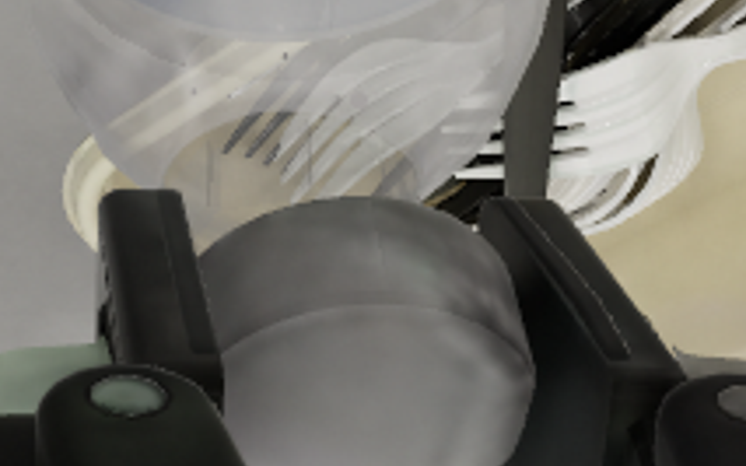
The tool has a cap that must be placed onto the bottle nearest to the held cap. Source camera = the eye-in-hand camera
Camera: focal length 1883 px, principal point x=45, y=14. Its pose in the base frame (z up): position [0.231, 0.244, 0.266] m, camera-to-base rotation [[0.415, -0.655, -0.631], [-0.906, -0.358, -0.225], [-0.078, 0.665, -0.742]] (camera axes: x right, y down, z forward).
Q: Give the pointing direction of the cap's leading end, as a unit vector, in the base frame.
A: [-0.05, 0.08, -1.00]
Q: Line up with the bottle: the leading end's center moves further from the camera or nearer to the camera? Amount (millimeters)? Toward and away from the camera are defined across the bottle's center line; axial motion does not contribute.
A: 6.6 mm further
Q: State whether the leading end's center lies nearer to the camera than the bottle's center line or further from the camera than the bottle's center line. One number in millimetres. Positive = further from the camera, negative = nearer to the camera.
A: -6.6
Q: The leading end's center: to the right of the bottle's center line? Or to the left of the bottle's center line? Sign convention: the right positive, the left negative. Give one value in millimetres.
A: +4.0
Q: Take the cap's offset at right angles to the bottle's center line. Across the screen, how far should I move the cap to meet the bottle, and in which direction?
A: 4.0 mm to the left
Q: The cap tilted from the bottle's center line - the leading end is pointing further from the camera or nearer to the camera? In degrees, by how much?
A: 0°
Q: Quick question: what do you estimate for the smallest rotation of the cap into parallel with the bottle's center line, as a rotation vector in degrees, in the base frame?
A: [-5, -3, 0]
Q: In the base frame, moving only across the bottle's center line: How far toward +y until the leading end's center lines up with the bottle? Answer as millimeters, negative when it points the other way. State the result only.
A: 0.0
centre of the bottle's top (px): x=290, y=274
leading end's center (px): x=337, y=308
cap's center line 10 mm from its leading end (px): x=353, y=403
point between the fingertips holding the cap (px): x=320, y=291
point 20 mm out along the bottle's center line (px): x=295, y=456
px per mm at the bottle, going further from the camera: 7.1
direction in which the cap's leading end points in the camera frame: [-0.02, -0.66, 0.75]
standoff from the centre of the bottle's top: 9.5 mm
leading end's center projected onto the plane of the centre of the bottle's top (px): x=333, y=225
